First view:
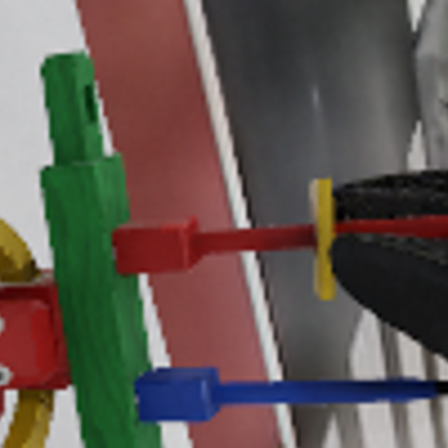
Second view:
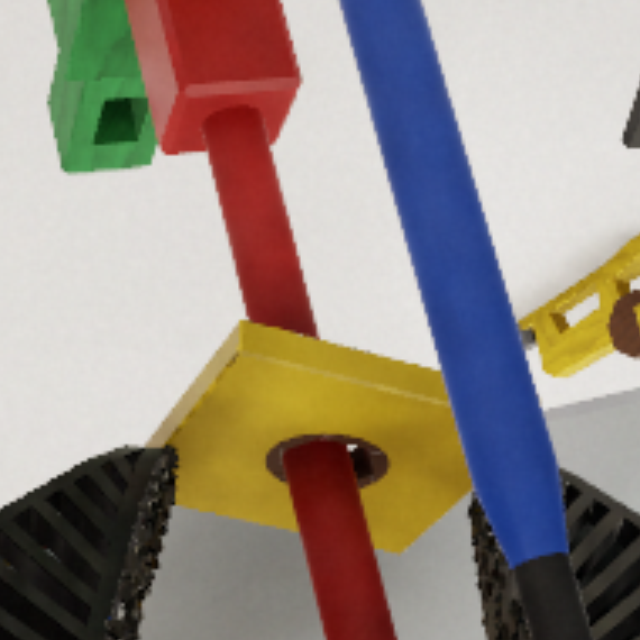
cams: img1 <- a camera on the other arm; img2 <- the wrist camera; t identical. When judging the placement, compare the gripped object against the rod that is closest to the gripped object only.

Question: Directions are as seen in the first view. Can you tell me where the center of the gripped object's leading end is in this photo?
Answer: (315, 238)
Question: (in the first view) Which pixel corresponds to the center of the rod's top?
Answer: (194, 244)
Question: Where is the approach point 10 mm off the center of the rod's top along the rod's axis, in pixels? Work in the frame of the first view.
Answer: (231, 241)
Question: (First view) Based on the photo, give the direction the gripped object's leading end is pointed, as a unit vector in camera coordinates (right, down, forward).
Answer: [-1.00, 0.03, 0.04]
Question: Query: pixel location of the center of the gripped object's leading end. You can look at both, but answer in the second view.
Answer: (328, 430)
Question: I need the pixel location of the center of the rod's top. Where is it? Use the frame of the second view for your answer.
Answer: (232, 122)
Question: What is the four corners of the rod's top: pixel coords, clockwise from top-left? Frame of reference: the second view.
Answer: (180, 92), (308, 82), (280, 149), (158, 160)
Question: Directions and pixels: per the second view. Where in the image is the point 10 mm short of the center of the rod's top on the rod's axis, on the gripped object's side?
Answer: (255, 215)
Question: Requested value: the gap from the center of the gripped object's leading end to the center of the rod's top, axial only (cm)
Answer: 3.2
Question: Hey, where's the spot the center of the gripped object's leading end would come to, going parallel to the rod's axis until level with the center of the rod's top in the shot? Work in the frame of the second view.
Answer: (249, 120)
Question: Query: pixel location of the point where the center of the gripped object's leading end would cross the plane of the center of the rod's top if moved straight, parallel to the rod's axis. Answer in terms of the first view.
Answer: (191, 245)
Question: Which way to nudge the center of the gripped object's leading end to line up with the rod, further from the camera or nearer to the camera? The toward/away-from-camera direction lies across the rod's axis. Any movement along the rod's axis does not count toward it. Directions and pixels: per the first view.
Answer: further
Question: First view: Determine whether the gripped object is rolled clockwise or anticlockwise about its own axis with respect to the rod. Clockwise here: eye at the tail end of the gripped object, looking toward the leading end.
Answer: clockwise
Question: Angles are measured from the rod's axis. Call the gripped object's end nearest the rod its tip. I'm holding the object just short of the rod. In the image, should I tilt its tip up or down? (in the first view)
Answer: Down
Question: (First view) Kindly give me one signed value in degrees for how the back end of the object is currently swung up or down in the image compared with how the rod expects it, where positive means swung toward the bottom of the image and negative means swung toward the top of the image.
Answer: +2°
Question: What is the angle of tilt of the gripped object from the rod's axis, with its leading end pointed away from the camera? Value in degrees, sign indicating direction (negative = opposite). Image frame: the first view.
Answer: -18
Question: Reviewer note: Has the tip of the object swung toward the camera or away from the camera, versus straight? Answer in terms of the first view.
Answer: The tip has swung 18° toward the camera.
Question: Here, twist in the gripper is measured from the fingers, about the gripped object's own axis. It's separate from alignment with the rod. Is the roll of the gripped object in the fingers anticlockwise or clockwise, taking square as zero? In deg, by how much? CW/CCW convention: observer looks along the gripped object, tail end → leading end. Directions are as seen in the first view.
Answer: 19 deg clockwise
